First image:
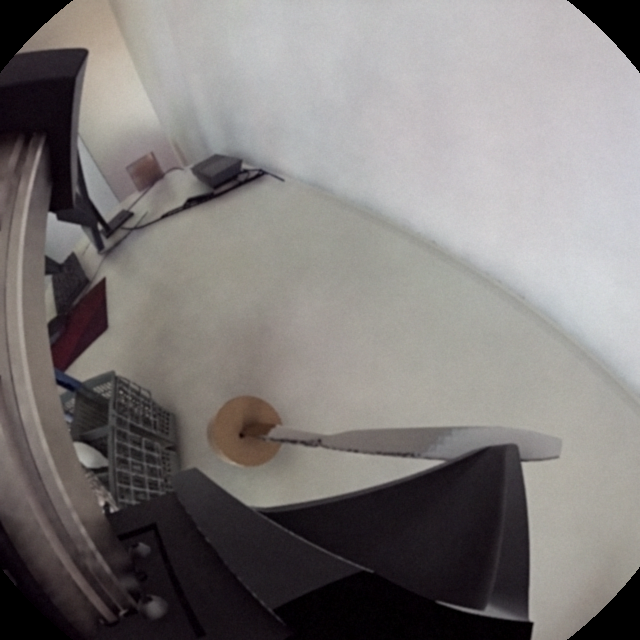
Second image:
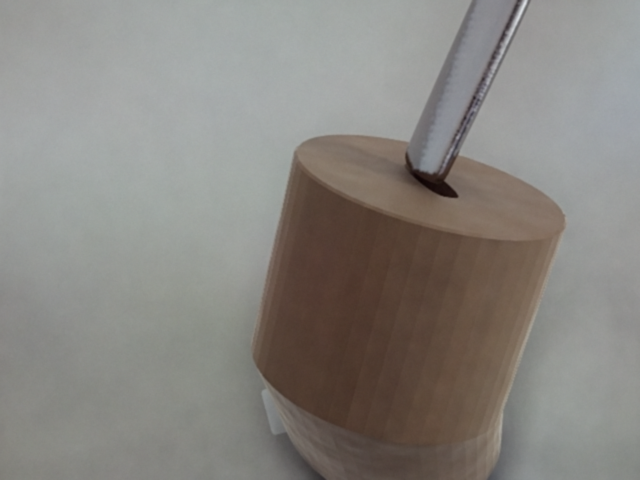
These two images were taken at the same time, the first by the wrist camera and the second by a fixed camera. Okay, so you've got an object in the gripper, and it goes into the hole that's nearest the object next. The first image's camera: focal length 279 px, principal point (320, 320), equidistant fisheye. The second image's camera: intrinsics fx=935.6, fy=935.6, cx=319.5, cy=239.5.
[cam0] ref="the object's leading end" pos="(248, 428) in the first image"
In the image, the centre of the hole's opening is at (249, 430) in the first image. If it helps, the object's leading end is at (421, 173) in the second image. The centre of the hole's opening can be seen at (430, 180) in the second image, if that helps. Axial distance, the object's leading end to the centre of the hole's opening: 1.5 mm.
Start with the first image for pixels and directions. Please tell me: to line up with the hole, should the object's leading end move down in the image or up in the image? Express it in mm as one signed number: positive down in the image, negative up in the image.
2.9
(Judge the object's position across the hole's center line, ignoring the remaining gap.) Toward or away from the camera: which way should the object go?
Away from the camera
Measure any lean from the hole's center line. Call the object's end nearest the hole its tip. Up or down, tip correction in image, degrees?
Down 10°
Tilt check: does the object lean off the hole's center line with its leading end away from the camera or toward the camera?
Toward
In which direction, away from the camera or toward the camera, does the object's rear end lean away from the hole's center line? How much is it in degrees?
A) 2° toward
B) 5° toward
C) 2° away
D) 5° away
C
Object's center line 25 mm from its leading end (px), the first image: (258, 430)
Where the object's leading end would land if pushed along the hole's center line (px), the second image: (419, 179)
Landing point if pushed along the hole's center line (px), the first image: (247, 428)
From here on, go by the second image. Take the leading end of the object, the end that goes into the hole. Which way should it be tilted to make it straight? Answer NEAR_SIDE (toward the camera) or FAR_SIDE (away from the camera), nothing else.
FAR_SIDE
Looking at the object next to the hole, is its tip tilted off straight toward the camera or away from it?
Its tip is tilted off toward the camera.
